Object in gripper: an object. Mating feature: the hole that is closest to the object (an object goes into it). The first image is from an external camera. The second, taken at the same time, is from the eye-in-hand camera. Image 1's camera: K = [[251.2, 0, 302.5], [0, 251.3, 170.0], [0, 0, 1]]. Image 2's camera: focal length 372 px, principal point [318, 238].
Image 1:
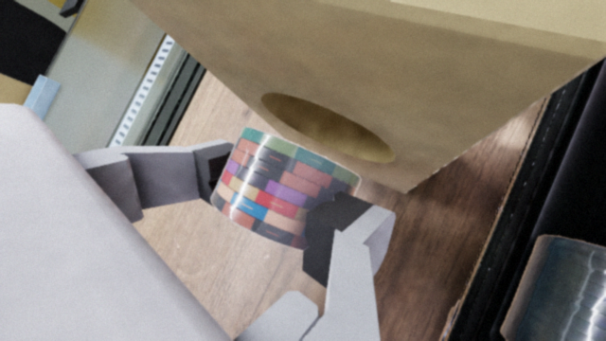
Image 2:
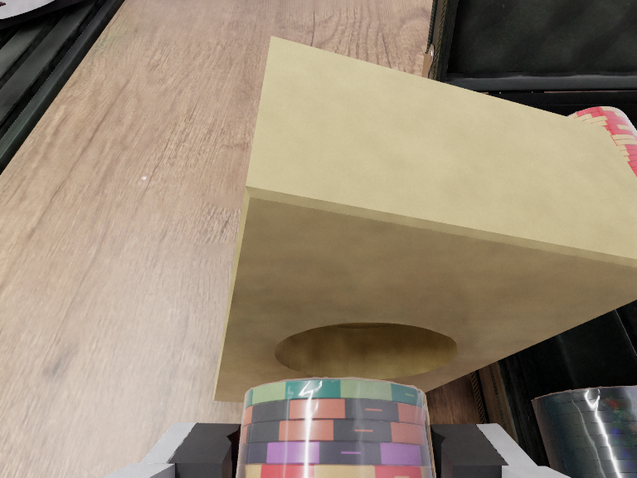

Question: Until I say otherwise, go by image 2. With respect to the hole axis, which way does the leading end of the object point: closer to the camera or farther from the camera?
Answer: closer
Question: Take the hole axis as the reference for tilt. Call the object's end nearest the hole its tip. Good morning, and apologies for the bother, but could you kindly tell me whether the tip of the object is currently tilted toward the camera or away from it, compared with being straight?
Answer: Toward
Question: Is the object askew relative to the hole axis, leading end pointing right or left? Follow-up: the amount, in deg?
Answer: 0 degrees
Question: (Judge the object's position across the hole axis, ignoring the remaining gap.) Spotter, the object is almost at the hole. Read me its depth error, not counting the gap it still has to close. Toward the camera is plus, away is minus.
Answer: -3 mm
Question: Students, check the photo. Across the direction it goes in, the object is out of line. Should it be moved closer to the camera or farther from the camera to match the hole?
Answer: Closer
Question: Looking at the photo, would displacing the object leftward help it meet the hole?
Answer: No
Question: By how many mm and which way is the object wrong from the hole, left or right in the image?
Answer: 7 mm left
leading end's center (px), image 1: [303, 152]
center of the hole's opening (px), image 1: [326, 132]
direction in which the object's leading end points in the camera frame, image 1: [0.40, -0.92, 0.01]
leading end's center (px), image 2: [334, 394]
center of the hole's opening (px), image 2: [364, 356]
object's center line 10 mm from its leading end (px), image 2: [335, 443]
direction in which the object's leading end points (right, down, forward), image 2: [0.01, -0.85, 0.53]
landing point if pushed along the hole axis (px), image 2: [334, 360]
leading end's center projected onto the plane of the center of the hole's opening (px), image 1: [313, 131]
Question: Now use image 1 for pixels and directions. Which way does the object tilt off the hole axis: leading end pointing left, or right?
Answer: left
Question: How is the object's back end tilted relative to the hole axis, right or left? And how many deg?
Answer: 2 degrees right
